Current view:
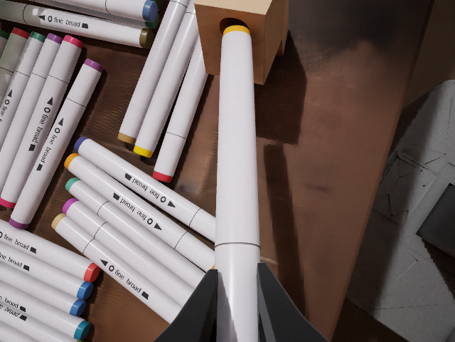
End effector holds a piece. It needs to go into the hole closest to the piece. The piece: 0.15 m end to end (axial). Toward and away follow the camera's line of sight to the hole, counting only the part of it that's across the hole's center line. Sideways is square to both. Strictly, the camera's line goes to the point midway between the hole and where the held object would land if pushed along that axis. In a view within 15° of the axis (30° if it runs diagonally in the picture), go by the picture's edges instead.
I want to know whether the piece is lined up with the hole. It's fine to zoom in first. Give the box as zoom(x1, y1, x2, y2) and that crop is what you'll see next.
zoom(140, 0, 280, 140)
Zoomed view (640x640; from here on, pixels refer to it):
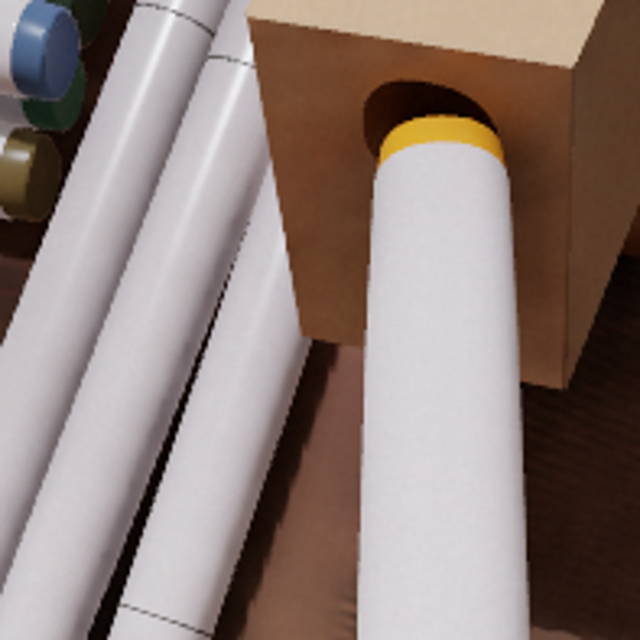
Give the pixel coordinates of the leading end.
[441, 159]
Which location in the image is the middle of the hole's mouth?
[430, 138]
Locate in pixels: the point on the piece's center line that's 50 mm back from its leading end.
[441, 499]
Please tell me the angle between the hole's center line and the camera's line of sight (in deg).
42°
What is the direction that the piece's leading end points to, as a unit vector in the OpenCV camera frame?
[0.01, -0.87, 0.49]
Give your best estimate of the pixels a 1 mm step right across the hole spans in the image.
8.8
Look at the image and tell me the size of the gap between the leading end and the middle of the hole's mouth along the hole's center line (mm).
2.8 mm
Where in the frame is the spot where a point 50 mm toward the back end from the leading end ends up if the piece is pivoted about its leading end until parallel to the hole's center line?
[282, 484]
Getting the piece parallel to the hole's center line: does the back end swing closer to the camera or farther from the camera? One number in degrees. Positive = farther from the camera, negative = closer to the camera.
8
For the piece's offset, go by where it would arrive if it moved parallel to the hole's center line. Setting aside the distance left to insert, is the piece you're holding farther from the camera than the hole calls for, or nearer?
Nearer
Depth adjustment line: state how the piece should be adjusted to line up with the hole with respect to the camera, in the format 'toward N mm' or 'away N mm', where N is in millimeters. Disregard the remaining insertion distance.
away 0.8 mm
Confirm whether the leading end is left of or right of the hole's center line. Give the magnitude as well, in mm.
right, 2.1 mm
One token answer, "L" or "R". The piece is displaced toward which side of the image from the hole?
R
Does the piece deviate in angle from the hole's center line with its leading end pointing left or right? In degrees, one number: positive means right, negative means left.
-17
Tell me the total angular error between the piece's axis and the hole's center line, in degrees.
19°
